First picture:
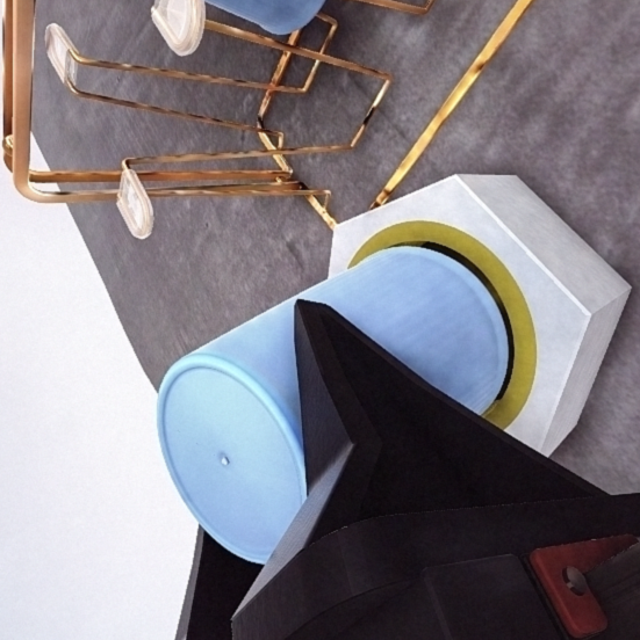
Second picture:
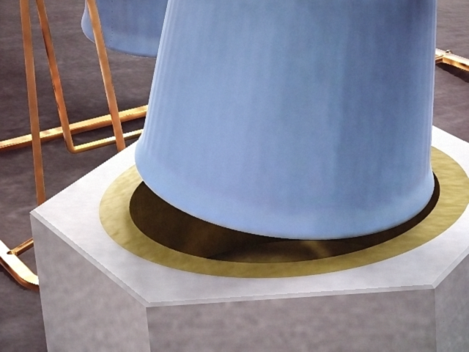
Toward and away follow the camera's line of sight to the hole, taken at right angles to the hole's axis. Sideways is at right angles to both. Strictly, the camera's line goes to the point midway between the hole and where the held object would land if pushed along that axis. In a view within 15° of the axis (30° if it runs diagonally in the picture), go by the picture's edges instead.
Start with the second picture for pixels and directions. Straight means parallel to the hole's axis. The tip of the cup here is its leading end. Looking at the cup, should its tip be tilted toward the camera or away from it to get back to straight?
toward
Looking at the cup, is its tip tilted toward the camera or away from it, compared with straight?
away
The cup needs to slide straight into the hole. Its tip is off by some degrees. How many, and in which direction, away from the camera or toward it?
3 degrees, away from the camera.
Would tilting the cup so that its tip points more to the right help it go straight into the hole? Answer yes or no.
yes
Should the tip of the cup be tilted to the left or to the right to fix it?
The tip should be tilted to the right.
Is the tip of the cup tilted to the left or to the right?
The tip is tilted to the left.
